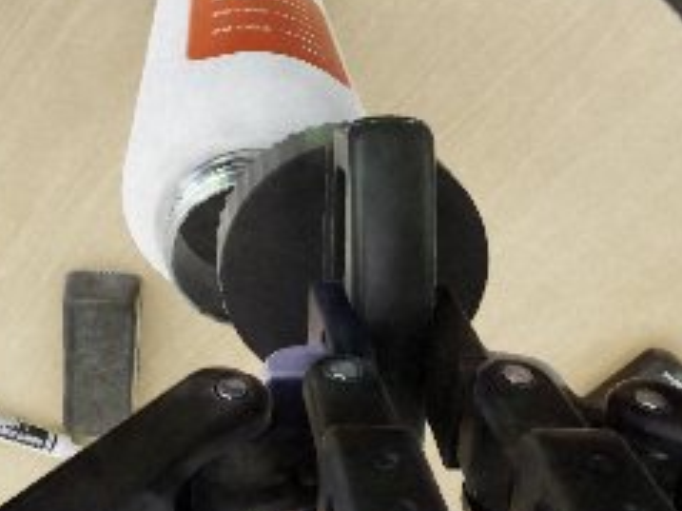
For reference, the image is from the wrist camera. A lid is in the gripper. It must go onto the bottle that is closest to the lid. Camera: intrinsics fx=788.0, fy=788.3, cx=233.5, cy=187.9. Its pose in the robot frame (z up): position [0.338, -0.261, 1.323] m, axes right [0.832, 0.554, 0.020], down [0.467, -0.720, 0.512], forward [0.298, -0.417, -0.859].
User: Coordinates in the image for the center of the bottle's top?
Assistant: x=258, y=259
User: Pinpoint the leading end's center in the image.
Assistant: x=341, y=242
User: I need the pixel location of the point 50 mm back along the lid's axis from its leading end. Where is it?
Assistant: x=377, y=326
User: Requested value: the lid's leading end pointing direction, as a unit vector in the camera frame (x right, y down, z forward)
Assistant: [-0.02, -0.29, 0.96]
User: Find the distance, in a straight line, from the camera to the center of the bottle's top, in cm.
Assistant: 24.2 cm
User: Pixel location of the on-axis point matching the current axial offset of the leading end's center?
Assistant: x=261, y=295
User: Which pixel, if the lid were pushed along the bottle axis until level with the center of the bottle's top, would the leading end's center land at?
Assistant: x=333, y=208
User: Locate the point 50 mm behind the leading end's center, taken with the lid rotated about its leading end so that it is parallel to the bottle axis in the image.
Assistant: x=372, y=372
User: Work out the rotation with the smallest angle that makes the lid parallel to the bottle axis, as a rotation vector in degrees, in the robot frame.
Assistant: [12, 7, 0]
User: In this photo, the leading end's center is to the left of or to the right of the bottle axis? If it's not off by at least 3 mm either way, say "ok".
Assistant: Right
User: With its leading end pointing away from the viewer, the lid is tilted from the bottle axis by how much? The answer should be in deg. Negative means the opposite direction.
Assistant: 14
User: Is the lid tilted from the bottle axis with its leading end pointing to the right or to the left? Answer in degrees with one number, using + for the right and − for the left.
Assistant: -2
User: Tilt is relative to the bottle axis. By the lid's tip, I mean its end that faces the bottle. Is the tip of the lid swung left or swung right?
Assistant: It's swung left.
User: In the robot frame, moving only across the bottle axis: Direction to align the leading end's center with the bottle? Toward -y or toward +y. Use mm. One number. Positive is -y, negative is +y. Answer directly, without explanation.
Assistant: 27.2
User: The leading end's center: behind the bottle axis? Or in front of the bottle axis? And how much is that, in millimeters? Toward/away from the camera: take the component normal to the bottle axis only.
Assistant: In front, 14.5 mm
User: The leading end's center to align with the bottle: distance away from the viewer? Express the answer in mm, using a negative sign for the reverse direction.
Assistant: 14.5
